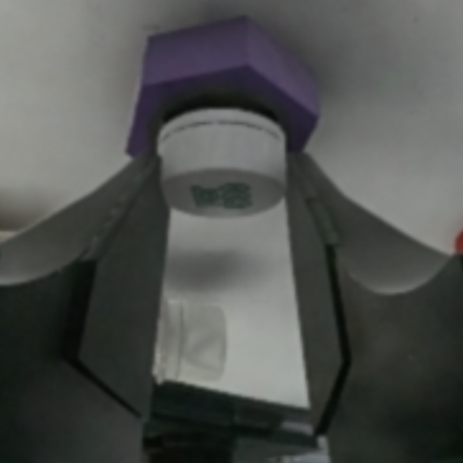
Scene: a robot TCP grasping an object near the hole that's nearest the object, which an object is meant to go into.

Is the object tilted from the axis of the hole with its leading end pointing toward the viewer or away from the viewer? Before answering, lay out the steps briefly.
If it were straight, the object would be seen about 49° from end-on
It's seen about 61° from end-on
Its tail end leans 61 - 49 = 12° away from the viewer, so its leading end points toward the viewer
Answer: Toward
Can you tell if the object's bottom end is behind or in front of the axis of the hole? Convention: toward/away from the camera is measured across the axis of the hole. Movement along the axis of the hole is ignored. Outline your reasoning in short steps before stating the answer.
Leading end at [221, 141], hole at [220, 137]
Gap along the axis ≈ 4.1 mm
Pushed straight in, it lands at [221, 128]
Its miss has a component of 8.9 px toward the viewer
Scale that way ≈ 2.7 px/mm
Offset = 8.9 / 2.7 = 3.3 mm
Answer: In front
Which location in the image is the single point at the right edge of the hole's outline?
[282, 137]
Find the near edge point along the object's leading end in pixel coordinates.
[221, 108]
